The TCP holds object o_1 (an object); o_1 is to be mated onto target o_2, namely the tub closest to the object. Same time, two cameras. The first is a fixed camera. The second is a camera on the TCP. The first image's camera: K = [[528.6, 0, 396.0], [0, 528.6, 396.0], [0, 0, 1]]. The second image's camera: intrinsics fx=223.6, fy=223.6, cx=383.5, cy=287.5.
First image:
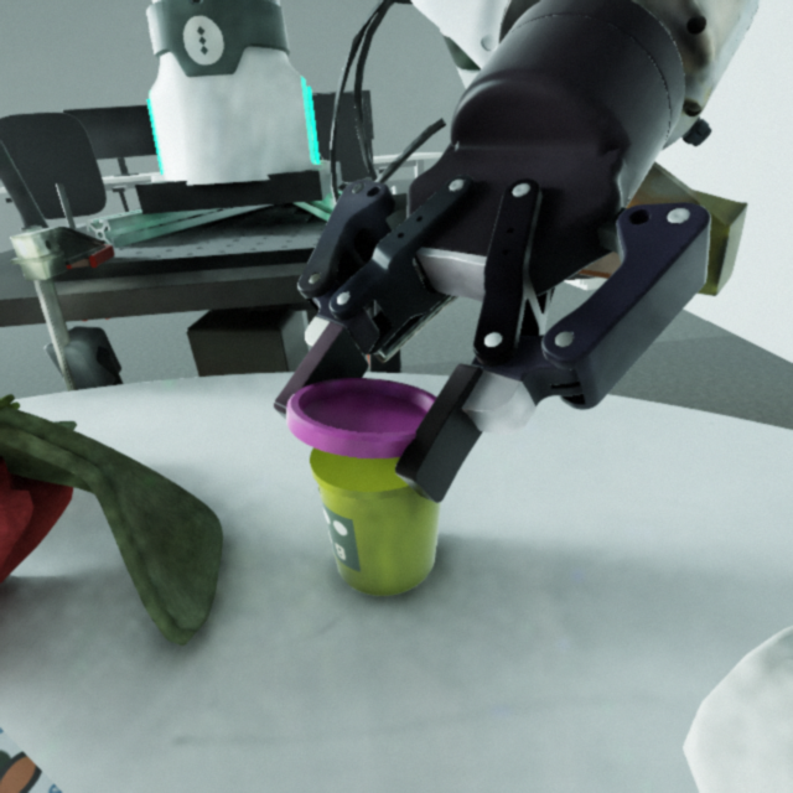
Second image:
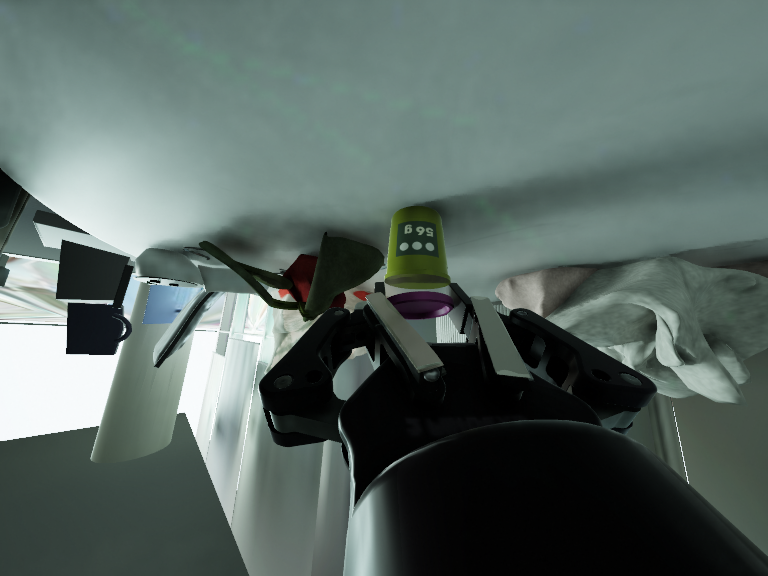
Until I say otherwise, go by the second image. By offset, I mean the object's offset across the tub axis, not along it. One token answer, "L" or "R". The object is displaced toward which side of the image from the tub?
R

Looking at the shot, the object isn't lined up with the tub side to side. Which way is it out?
Right

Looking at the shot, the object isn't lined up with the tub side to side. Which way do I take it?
Left

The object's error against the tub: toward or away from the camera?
Away

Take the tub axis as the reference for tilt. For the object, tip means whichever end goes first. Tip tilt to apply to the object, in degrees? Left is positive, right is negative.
-4.8°

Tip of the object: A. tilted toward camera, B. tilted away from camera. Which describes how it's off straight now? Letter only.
B
